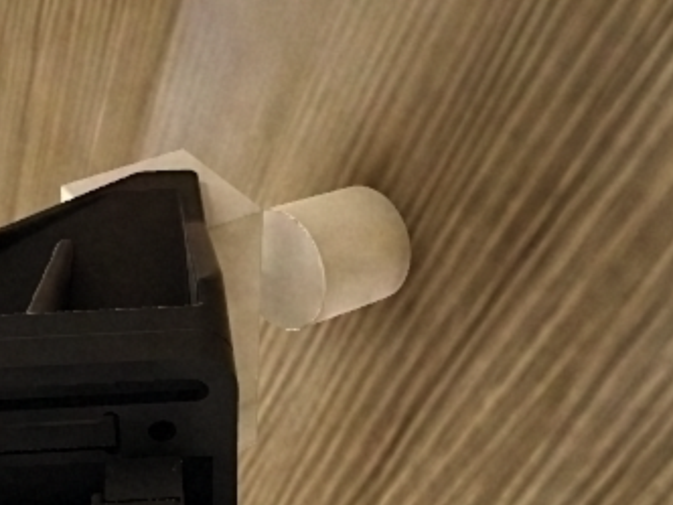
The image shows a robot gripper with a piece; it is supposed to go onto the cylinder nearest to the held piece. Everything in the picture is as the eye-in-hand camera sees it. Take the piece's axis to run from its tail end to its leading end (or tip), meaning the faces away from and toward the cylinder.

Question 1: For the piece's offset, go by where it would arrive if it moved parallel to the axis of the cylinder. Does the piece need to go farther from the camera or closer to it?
Farther from the camera, by 2 mm.

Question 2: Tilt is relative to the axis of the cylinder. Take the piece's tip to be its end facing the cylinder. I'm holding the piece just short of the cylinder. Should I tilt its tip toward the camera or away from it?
Away from the camera.

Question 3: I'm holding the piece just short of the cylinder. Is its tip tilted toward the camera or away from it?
Toward the camera.

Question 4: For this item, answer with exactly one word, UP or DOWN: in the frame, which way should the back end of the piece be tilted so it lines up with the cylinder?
UP

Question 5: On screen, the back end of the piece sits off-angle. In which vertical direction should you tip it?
Up

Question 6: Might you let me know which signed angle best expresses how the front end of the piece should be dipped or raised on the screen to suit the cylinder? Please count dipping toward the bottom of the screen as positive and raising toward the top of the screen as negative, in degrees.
+3°

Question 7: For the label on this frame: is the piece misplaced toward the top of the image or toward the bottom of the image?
Bottom

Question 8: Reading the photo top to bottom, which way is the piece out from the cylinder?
Toward the bottom
